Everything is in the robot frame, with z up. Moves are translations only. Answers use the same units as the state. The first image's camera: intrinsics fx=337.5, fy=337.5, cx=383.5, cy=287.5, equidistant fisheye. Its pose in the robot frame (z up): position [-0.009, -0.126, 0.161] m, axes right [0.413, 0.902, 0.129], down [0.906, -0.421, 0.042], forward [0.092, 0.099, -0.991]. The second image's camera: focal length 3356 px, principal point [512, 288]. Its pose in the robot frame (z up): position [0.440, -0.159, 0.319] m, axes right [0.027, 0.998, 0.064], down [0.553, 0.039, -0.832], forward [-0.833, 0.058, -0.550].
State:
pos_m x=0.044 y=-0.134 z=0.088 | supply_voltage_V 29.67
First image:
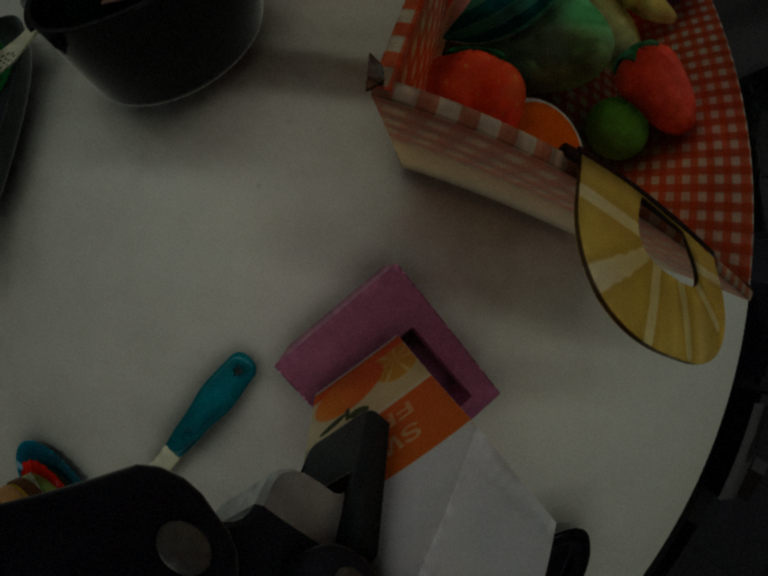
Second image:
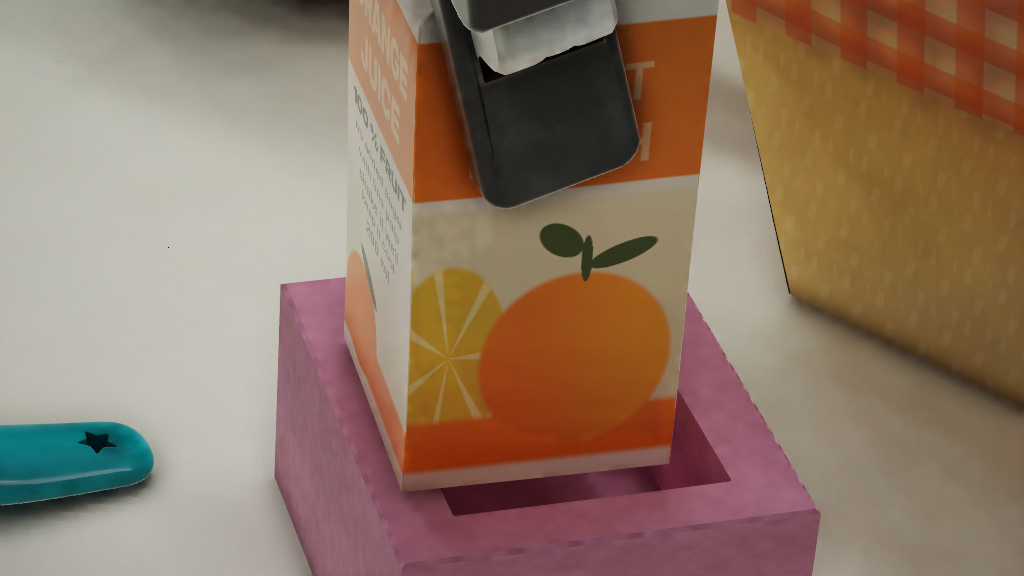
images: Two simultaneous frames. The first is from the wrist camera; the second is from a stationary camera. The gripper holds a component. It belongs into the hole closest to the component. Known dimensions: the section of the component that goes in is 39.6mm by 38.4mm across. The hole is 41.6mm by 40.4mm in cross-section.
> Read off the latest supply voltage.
29.67 V
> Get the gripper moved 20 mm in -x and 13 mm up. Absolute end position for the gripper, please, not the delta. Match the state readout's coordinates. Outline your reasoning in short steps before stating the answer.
Now at x=0.044 y=-0.134 z=0.088
Move by x=-0.020 y=0.000 z=0.013
x: 0.044 - 0.020 = 0.024
y: -0.134 + 0.000 = -0.134
z: 0.088 + 0.013 = 0.101
Answer: x=0.024 y=-0.134 z=0.101
